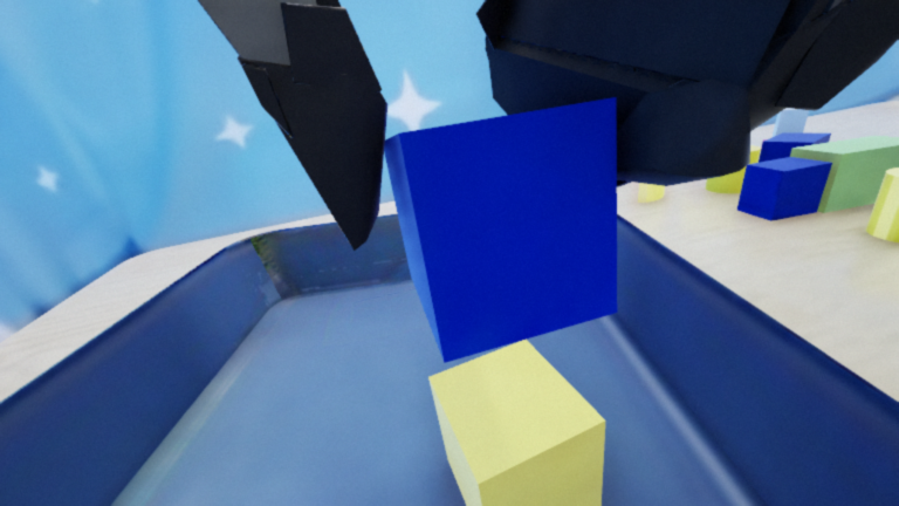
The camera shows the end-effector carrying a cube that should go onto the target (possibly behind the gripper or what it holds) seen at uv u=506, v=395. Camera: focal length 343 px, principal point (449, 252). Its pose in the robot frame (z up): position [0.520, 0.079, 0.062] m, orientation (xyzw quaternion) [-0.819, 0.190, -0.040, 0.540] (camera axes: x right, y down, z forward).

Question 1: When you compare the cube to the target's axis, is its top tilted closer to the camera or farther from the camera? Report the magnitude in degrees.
6 degrees farther
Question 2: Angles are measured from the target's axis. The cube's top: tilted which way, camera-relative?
Away from the camera.
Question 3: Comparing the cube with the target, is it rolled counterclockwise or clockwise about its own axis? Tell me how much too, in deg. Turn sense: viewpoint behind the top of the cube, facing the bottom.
6 degrees clockwise
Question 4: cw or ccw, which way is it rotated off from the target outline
cw
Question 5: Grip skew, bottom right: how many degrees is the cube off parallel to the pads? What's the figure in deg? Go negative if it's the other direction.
1
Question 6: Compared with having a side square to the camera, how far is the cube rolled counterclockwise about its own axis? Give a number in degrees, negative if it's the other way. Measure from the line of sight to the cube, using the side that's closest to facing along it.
17
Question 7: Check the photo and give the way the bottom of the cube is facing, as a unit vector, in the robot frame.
[-0.02, -0.10, -0.99]
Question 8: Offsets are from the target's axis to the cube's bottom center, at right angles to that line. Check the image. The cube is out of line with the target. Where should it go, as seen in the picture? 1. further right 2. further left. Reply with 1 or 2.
1
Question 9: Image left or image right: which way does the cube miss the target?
Image left
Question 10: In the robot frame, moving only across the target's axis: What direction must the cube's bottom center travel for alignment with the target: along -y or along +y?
-y
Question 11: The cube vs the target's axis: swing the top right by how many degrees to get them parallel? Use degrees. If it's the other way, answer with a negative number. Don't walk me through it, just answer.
2
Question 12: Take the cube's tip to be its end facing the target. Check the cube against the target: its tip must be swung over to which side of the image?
Left
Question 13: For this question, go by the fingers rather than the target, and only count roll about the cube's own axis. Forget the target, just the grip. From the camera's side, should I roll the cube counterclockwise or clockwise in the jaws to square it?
counterclockwise
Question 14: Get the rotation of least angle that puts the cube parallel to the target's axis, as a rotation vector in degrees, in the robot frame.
[6, -1, 0]
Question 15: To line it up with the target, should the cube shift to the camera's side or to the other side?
the camera's side
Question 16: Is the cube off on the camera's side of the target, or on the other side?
the other side
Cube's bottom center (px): (491, 290)
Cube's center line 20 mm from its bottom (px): (477, 185)
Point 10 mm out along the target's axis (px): (503, 360)
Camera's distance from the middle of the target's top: 8.2 cm
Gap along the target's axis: 26.3 mm
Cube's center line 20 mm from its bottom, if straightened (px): (481, 187)
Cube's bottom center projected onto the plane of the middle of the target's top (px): (502, 390)
